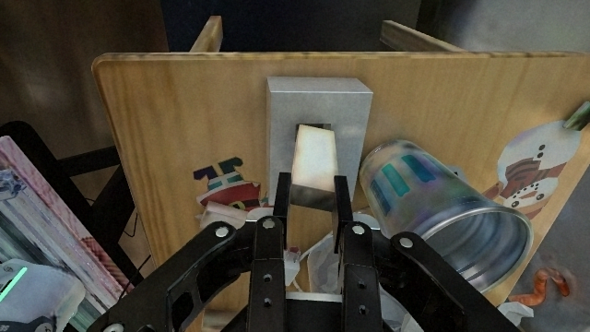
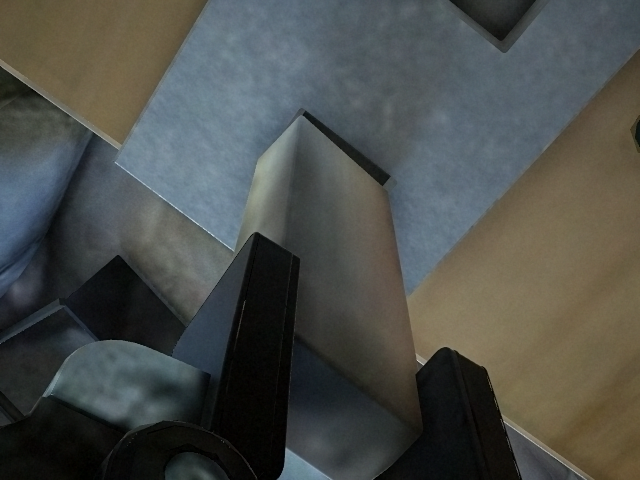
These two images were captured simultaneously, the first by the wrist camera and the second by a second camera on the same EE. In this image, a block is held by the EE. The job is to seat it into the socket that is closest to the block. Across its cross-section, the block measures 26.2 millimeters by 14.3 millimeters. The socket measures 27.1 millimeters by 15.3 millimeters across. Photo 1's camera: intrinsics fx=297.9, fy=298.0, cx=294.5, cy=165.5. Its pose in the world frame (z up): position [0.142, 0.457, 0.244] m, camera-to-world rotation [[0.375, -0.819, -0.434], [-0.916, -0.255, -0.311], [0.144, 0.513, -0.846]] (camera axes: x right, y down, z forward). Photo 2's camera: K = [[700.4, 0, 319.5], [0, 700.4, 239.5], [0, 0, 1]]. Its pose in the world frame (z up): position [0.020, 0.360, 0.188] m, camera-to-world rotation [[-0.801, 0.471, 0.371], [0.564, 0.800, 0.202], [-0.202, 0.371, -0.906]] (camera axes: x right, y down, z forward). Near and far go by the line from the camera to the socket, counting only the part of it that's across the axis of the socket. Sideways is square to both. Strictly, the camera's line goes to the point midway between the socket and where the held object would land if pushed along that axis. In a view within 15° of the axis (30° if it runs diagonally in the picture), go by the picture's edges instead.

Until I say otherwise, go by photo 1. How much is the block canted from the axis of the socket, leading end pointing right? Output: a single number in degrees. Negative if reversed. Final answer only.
11

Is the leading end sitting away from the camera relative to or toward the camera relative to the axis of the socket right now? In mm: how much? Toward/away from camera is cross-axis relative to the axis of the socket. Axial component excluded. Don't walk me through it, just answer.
0.3 mm away

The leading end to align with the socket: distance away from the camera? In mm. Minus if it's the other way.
-0.3

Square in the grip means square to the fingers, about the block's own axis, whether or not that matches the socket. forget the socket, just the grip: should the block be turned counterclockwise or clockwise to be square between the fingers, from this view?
counterclockwise

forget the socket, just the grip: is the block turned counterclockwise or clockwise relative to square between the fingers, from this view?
clockwise

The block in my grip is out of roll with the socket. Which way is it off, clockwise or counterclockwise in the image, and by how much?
Clockwise, by 8°.
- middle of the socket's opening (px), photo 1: [312, 132]
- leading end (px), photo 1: [314, 136]
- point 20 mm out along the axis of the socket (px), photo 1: [318, 144]
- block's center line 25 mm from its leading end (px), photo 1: [314, 152]
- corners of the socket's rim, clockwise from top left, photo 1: [295, 123], [331, 123], [328, 141], [294, 142]
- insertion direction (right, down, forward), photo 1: [-0.14, -0.51, 0.85]
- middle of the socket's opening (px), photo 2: [330, 170]
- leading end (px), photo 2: [323, 176]
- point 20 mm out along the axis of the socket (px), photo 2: [311, 198]
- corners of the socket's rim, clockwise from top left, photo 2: [301, 106], [398, 182], [357, 231], [263, 159]
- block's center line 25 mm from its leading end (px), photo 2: [322, 228]
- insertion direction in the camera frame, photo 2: [0.20, -0.37, 0.91]
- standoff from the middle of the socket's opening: 5.5 mm
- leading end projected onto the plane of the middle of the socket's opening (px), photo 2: [328, 169]
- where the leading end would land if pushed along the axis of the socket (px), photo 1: [313, 132]

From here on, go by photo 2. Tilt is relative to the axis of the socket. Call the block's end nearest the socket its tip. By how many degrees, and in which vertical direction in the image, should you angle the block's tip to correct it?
6° down

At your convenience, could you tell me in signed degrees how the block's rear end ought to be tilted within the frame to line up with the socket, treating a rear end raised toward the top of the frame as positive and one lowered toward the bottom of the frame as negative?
+6°
